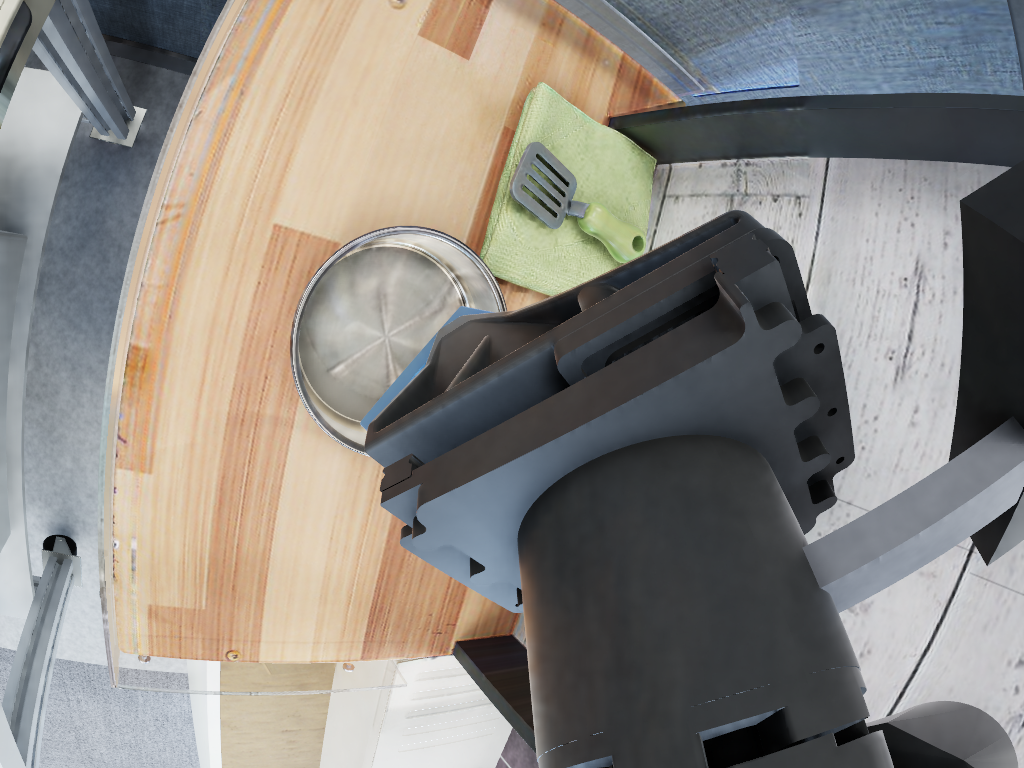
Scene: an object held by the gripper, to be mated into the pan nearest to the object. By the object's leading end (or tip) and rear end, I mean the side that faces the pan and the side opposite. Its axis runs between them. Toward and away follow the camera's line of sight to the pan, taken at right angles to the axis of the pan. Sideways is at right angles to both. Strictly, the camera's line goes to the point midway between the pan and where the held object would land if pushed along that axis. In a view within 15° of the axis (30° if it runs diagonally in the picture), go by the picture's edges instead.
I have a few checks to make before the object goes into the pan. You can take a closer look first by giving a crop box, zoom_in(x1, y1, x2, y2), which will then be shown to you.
zoom_in(120, 130, 650, 660)
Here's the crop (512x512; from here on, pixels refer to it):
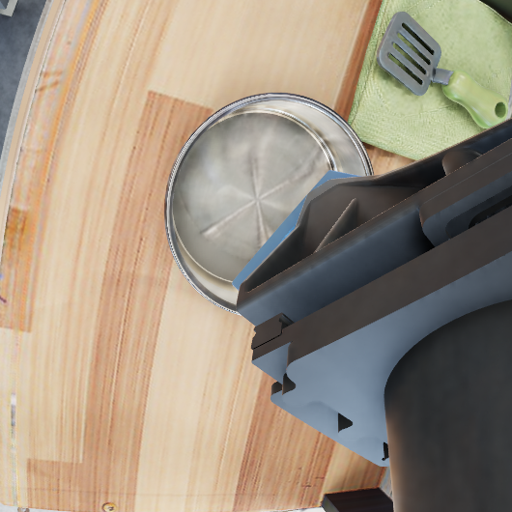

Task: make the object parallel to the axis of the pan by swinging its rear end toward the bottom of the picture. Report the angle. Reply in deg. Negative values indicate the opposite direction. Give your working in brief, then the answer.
Leading end at (303, 247)
10 mm back along its center line: (314, 253)
If it were straight, that would be at (314, 253)
The difference has a component of 0.2 px toward the top of the picture
At about 2.58 px/mm, that's 0.2 / 2.58 = 0.1 mm
Its rear end leans asin(0.1 / 10) = 1° that way, so its leading end points toward the bottom of the picture
Answer: +1

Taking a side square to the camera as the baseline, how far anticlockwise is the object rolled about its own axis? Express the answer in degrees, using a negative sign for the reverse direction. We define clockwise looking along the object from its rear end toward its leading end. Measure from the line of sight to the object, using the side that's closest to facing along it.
-15

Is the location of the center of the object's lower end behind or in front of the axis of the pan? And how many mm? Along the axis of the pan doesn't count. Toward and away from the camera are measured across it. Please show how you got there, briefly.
Leading end at (303, 247), pan at (279, 208)
Gap along the axis ≈ 17.5 mm
Pushed straight in, it lands at (287, 238)
Its miss has a component of 19.8 px away from the viewer
Scale that way ≈ 2.09 px/mm
Offset = 19.8 / 2.09 = 9.5 mm
Answer: behind, 9.5 mm
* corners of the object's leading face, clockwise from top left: (328, 169), (370, 216), (280, 324), (230, 283)
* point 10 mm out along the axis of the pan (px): (288, 212)
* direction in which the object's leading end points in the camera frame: [-0.56, -0.22, 0.80]
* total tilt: 1°
